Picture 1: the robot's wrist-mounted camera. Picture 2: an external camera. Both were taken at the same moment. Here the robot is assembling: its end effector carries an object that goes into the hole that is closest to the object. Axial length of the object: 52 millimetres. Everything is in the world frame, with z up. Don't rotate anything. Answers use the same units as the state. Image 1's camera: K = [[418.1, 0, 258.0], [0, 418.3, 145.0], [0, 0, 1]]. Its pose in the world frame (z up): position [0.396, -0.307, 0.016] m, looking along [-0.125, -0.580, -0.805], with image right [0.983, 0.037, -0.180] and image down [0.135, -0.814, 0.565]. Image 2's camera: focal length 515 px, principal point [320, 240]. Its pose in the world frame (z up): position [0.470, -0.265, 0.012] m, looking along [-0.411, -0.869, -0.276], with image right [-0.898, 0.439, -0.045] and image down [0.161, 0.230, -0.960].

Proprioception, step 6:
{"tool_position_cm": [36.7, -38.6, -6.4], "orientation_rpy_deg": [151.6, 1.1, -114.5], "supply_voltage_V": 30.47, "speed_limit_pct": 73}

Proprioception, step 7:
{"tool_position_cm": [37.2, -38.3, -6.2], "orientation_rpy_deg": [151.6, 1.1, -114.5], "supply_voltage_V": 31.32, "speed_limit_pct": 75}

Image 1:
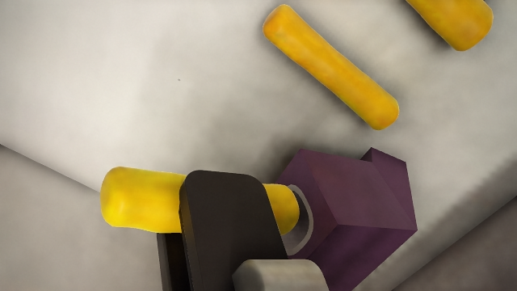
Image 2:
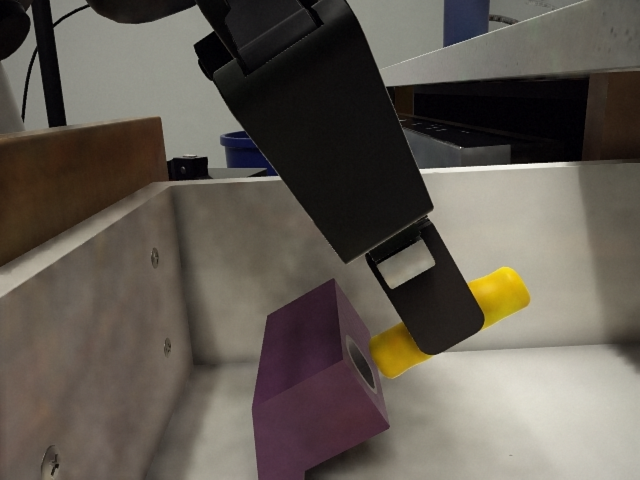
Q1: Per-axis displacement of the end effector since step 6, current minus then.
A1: [0.5, 0.3, 0.2]
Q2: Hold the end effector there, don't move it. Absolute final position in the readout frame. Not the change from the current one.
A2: [37.2, -38.3, -6.2]
